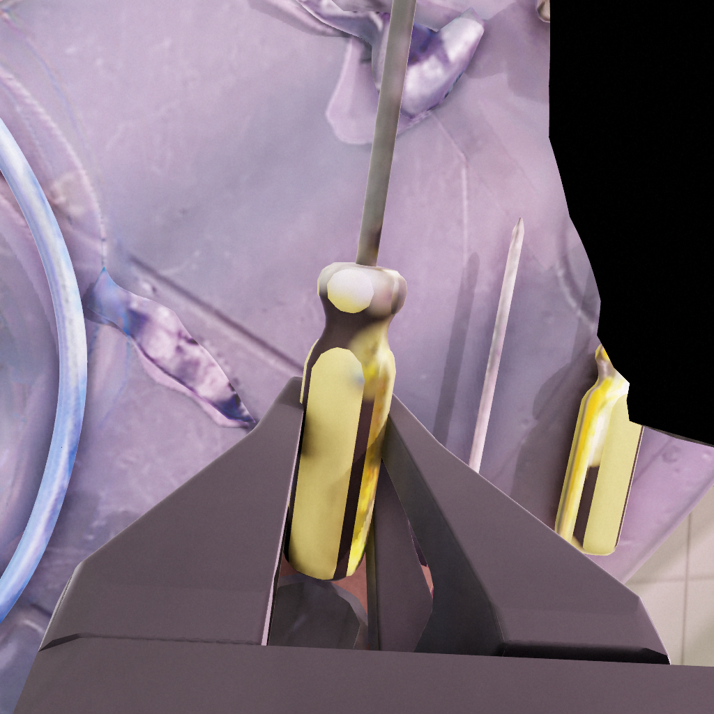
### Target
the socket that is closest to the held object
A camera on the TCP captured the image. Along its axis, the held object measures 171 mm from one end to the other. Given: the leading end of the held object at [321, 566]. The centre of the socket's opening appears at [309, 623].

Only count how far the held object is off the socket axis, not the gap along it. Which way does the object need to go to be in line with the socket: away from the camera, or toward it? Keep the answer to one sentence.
It needs to go toward the camera.
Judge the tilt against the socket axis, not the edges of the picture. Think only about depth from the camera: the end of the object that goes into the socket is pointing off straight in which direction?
Toward the camera
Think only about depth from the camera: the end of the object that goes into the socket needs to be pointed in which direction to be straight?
Away from the camera
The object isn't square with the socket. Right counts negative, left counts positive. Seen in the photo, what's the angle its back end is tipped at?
5°
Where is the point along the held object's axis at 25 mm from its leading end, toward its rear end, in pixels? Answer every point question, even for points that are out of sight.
[337, 460]
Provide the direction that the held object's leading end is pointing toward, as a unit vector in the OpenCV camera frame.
[-0.14, 0.96, 0.24]
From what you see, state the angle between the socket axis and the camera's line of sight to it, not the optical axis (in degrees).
42
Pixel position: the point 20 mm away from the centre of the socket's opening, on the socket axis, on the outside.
[327, 551]
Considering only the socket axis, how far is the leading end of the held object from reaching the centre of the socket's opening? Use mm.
11.1 mm
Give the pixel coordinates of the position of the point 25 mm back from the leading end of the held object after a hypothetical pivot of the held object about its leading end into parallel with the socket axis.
[346, 470]
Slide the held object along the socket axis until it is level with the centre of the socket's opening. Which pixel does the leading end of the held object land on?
[311, 603]
